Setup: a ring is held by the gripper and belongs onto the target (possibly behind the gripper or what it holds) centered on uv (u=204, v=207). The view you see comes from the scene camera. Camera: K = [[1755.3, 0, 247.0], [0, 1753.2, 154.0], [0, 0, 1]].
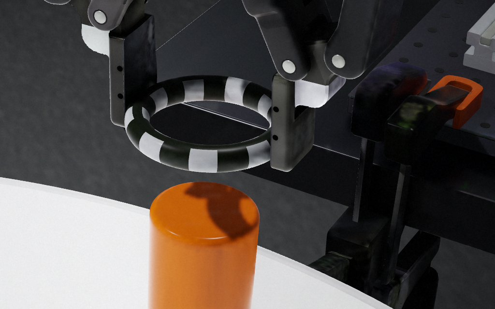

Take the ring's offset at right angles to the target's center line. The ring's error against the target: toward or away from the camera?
Toward
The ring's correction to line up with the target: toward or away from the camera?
Away
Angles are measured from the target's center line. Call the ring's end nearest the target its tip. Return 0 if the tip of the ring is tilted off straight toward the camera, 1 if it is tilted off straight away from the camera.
0
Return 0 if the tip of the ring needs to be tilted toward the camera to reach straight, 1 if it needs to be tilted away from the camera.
1
